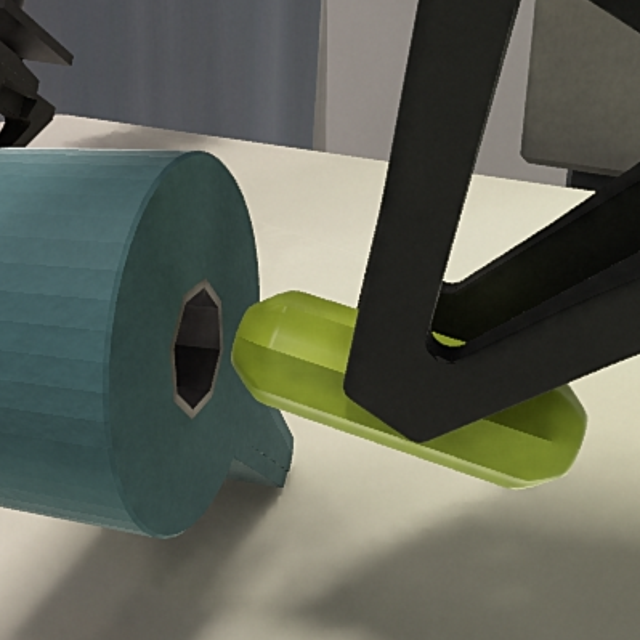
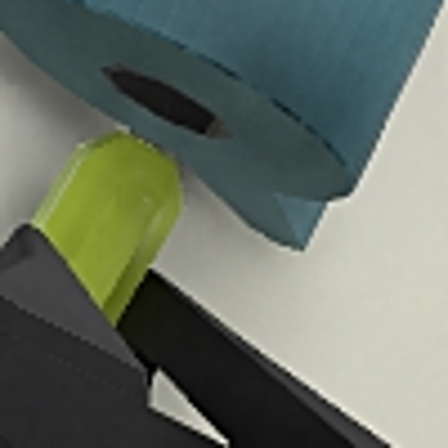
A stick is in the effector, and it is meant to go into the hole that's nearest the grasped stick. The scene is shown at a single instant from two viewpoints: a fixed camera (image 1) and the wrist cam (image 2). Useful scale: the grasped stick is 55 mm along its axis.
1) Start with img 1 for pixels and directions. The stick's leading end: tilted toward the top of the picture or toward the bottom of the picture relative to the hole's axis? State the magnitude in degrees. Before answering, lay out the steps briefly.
Leading end at (242, 335)
50 mm back along its center line: (545, 434)
If it were straight, that would be at (565, 367)
The difference has a component of 71.0 px toward the bottom of the picture
At about 6.7 px/mm, that's 71.0 / 6.7 = 10.6 mm
Its back end leans asin(10.6 / 50) = 12° that way, so its leading end points toward the top of the picture
Final answer: up, 12°

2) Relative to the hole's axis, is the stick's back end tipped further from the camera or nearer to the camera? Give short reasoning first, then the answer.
If it were straight, the stick would be seen about 71° from end-on
It's seen about 78° from end-on
Its back end leans 78 - 71 = 7° further from the camera, so its leading end points nearer to the camera
Final answer: further
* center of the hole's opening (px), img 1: (198, 348)
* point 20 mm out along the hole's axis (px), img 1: (311, 361)
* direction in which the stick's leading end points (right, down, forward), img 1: [-0.92, -0.32, 0.22]
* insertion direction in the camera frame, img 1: [-0.92, -0.12, 0.37]
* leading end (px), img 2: (148, 145)
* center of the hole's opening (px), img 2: (166, 102)
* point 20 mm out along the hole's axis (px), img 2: (107, 212)
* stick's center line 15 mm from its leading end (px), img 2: (99, 228)
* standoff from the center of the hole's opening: 8.3 mm
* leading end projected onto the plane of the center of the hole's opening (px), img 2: (172, 100)
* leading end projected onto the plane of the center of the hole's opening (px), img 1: (196, 330)

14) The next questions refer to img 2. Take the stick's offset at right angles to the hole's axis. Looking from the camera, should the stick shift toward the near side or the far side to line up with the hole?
Far side

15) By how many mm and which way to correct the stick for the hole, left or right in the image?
0.7 mm left

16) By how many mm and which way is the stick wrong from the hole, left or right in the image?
0.7 mm right
